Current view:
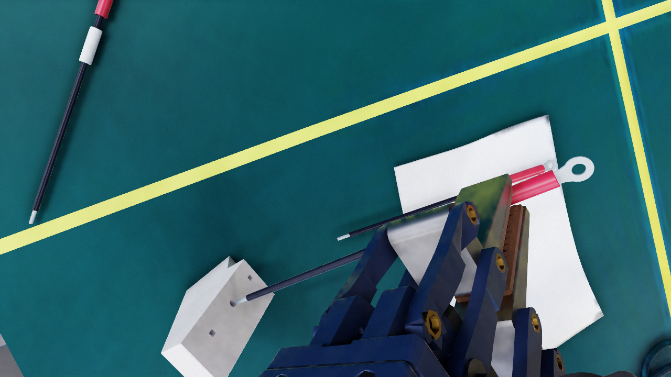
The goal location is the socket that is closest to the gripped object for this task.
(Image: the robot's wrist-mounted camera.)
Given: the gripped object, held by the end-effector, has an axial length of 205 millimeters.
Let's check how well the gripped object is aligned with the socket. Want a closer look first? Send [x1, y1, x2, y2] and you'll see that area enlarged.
[200, 260, 300, 360]
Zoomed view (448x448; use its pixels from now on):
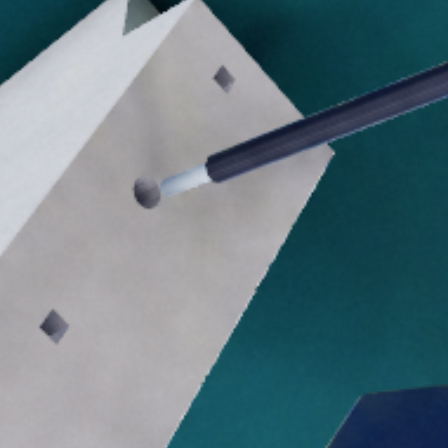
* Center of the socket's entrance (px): (146, 192)
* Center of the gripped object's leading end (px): (166, 187)
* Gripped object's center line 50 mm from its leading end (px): (437, 82)
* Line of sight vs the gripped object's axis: 45°
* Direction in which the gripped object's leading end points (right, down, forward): [-0.80, 0.39, 0.46]
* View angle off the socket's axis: 44°
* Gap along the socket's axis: 2 mm
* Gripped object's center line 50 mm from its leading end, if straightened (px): (426, 53)
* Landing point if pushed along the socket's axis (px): (156, 193)

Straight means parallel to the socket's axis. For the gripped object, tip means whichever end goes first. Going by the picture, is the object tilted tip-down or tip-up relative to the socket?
tip-up

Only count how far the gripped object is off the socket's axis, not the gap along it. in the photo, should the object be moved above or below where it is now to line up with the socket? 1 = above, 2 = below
1

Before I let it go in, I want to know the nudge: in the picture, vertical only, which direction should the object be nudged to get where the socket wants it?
Up
